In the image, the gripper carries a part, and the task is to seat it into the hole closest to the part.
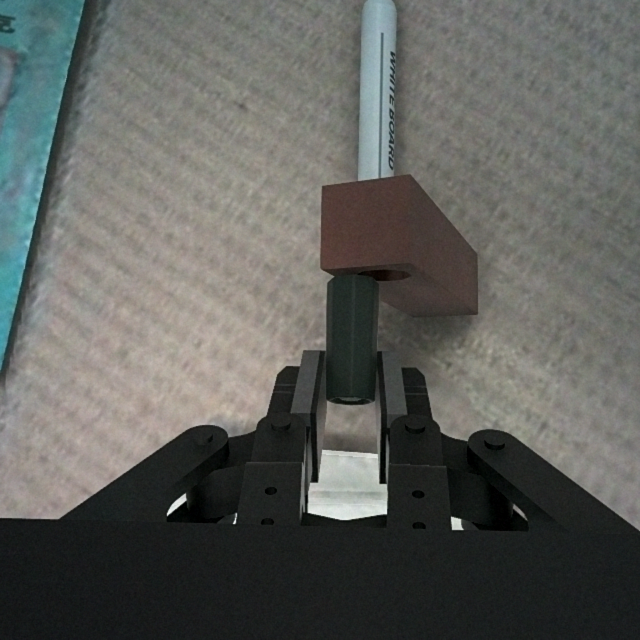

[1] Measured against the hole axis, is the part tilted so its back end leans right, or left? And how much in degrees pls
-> 0 deg

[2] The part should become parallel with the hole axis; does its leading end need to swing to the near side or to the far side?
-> Near side

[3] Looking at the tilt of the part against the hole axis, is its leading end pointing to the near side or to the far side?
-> Far side
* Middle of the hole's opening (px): (383, 275)
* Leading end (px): (353, 283)
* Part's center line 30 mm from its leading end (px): (351, 378)
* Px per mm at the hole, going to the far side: 0.7
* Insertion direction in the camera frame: [0.02, -0.99, 0.15]
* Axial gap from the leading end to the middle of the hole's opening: 2.5 mm
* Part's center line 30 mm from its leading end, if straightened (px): (351, 381)
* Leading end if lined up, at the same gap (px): (383, 283)
